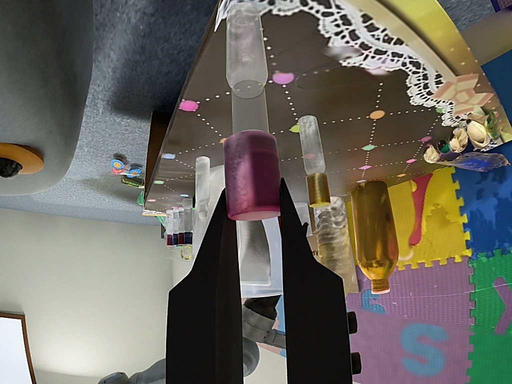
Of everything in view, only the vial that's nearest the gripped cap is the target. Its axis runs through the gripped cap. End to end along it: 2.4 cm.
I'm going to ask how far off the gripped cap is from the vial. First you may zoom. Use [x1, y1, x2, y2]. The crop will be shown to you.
[150, 60, 340, 250]
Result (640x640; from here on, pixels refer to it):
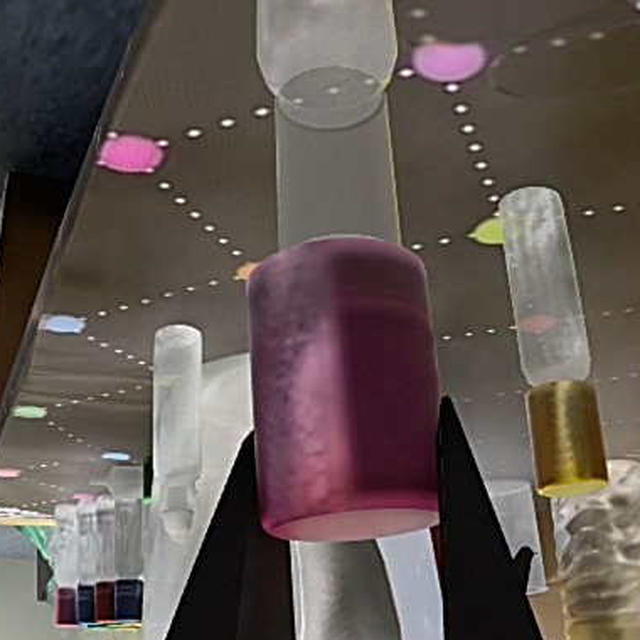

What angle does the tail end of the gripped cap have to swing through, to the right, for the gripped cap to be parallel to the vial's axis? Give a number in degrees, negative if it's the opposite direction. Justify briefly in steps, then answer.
Leading end at [335, 279]
20 mm back along its center line: [354, 487]
If it were straight, that would be at [348, 488]
The difference has a component of 6.2 px to the right
At about 11.55 px/mm, that's 6.2 / 11.55 = 0.5 mm
Its tail end leans asin(0.5 / 20) = 1° that way, so its leading end points to the left
So: -1

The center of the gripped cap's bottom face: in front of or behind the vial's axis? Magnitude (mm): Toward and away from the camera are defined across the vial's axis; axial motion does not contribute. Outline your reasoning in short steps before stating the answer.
Leading end at [335, 279], vial at [340, 263]
Gap along the axis ≈ 4.5 mm
Pushed straight on, it lands at [333, 238]
Its miss has a component of 25.9 px toward the viewer
Scale that way ≈ 4.75 px/mm
Offset = 25.9 / 4.75 = 5.5 mm
So: in front, 5.5 mm
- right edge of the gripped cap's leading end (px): [425, 272]
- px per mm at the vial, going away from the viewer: 4.5
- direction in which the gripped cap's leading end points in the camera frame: [-0.09, -0.96, 0.27]
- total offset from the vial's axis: 5.5 mm
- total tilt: 2°
